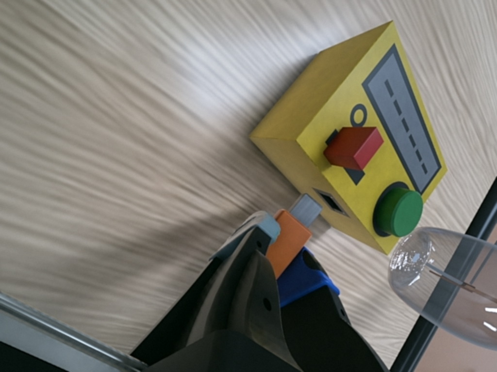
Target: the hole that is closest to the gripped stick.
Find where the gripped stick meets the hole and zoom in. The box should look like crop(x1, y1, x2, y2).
crop(250, 140, 390, 280)
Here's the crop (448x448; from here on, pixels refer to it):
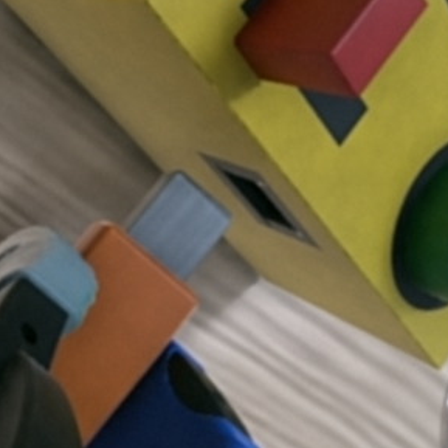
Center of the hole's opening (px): (258, 200)
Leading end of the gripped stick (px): (202, 191)
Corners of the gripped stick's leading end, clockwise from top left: (168, 167), (179, 166), (237, 216), (224, 215)
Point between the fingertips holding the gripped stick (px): (76, 299)
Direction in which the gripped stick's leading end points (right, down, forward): [0.65, -0.76, 0.09]

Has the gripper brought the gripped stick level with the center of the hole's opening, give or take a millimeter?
No
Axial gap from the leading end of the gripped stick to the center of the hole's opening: 0.0070 m
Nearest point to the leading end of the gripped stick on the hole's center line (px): (235, 231)
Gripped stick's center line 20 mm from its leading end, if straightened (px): (129, 287)
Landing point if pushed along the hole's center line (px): (227, 158)

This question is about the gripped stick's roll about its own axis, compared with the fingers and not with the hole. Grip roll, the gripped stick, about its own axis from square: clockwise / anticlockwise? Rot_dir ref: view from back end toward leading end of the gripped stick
Anticlockwise

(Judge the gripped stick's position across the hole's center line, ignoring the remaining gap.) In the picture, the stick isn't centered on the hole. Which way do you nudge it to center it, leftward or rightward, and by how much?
Rightward, 8.2 mm

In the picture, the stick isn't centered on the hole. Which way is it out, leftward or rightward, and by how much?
Leftward, 8.2 mm

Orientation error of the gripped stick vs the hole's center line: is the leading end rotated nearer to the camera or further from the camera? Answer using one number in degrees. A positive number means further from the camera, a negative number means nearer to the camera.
-1

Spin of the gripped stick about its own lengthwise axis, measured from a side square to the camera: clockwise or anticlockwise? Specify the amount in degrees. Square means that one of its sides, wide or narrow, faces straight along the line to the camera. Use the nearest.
17 degrees clockwise

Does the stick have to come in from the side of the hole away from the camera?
No

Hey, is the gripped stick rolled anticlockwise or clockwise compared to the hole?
Anticlockwise

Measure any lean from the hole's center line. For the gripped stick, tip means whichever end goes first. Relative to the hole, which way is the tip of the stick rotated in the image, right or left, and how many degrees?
Right, 2 degrees

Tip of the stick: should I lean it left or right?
Left.
